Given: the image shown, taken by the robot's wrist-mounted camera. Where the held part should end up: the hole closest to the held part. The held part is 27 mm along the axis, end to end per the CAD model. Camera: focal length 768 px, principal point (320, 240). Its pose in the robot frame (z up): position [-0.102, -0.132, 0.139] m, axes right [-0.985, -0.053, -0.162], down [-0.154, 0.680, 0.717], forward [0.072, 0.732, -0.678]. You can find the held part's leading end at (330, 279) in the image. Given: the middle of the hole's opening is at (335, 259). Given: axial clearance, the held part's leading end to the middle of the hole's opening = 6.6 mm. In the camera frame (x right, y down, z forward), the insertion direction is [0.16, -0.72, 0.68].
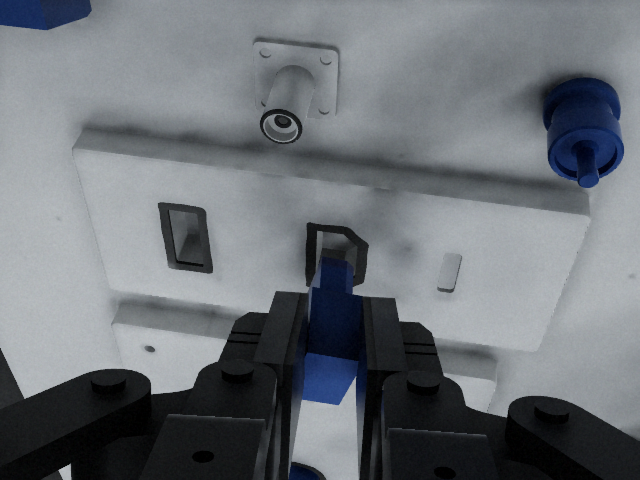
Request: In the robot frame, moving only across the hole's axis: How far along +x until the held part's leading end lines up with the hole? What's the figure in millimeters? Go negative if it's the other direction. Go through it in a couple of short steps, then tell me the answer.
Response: Move right ≈ 0.3 mm, along [-1.00, 0.07, 0.00]
Move farther from the camera ≈ 0.3 mm, along [0.07, 1.00, 0.00]
x: 0.3 × -1.0 + 0.3 × 0.07 = -0.3 mm
So: -0.3
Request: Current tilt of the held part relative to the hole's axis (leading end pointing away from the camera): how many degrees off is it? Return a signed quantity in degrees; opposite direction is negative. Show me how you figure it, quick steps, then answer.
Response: Leading end at (330, 279)
20 mm back along its center line: (325, 353)
If it were straight, that would be at (316, 348)
The difference has a component of 4.2 px farther from the camera
At about 2.62 px/mm, that's 4.2 / 2.62 = 1.6 mm
Its back end leans asin(1.6 / 20) = 5° that way, so its leading end points closer to the camera
So: -5
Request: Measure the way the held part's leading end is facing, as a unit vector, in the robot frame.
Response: [0.11, -0.09, -0.99]
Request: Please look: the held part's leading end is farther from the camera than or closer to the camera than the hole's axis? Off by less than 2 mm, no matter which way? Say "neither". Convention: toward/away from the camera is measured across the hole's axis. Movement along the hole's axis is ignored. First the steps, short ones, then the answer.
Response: Leading end at (330, 279), hole at (335, 259)
Gap along the axis ≈ 6.6 mm
Pushed straight in, it lands at (334, 258)
Its miss has a component of 0.8 px closer to the camera
Scale that way ≈ 2.74 px/mm
Offset = 0.8 / 2.74 = 0.3 mm
So: neither
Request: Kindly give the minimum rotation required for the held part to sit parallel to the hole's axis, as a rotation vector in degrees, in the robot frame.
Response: [5, 6, 0]
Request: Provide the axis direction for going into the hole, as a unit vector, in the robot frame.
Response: [0.00, 0.00, -1.00]
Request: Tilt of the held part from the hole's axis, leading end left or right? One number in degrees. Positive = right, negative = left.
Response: -6
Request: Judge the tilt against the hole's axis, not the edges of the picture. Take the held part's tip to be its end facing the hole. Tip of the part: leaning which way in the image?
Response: Left
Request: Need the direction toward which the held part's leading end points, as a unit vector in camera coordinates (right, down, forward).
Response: [0.06, -0.79, 0.62]
